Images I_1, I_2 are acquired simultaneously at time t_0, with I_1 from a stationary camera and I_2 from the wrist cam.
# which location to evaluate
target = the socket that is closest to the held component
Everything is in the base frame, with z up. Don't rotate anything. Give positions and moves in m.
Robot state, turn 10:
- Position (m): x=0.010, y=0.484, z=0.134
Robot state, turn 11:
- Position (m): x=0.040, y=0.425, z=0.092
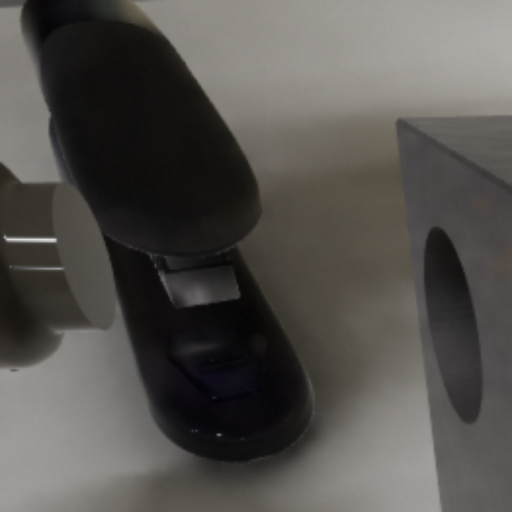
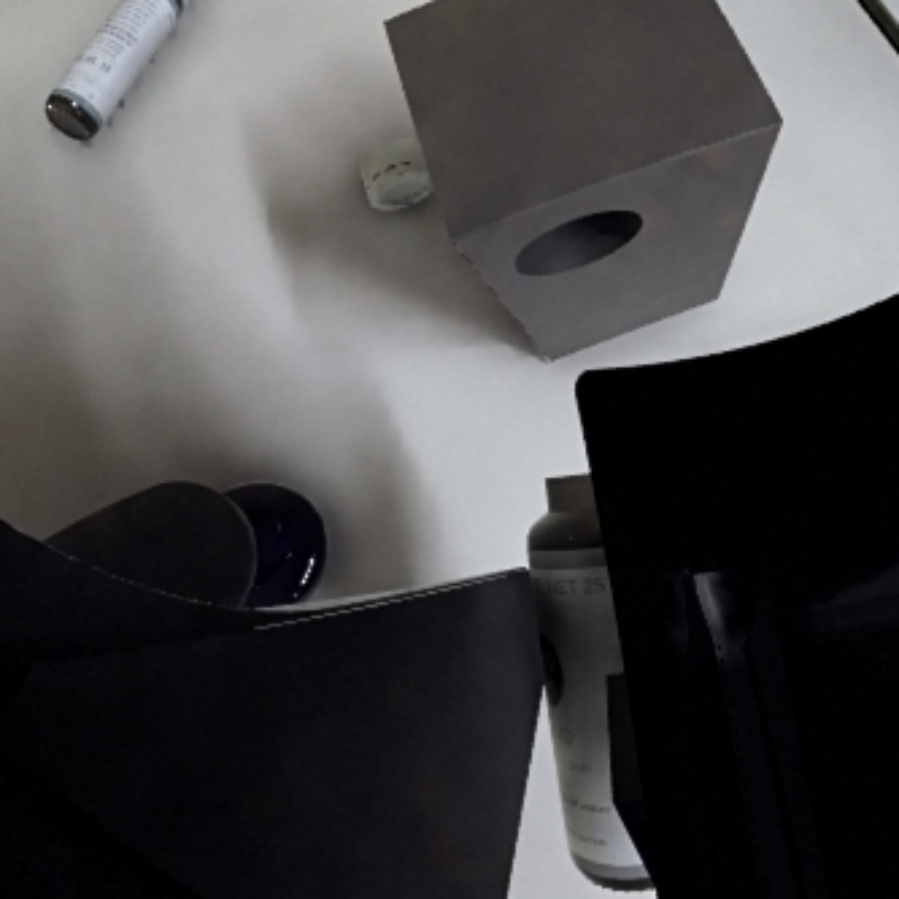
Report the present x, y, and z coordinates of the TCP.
x=0.040, y=0.425, z=0.092
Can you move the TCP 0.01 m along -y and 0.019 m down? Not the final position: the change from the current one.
x=0.000, y=-0.010, z=-0.019
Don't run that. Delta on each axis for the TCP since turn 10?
x=0.030, y=-0.059, z=-0.042
